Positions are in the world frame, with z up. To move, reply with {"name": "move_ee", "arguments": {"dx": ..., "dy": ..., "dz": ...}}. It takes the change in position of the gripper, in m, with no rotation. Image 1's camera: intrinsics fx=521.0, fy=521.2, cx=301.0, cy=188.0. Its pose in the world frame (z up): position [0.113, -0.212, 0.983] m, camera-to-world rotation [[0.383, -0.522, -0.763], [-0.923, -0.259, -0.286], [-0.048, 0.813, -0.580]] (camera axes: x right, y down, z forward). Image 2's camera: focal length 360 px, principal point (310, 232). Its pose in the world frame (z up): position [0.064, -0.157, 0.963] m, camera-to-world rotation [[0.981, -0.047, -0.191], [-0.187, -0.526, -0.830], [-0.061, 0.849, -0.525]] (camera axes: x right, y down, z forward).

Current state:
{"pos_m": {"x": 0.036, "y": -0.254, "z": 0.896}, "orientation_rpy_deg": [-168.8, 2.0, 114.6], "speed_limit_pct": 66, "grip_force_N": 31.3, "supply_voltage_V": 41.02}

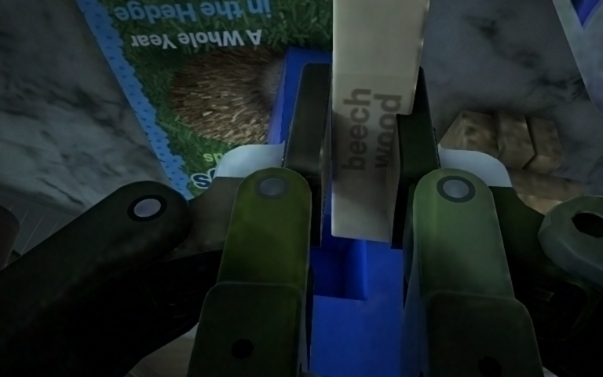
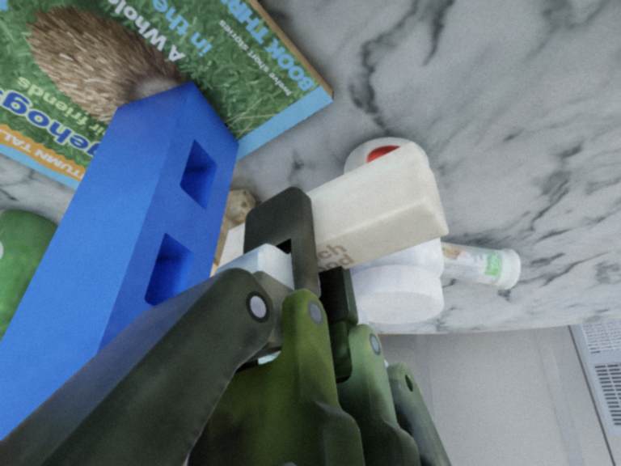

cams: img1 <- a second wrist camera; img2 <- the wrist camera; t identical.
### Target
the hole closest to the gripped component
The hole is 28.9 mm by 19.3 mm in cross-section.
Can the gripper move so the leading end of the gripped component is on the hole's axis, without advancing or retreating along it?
{"name": "move_ee", "arguments": {"dx": 0.000, "dy": 0.000, "dz": 0.000}}
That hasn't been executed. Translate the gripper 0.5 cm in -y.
{"name": "move_ee", "arguments": {"dx": 0.000, "dy": -0.005, "dz": 0.000}}
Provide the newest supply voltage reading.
41.02 V
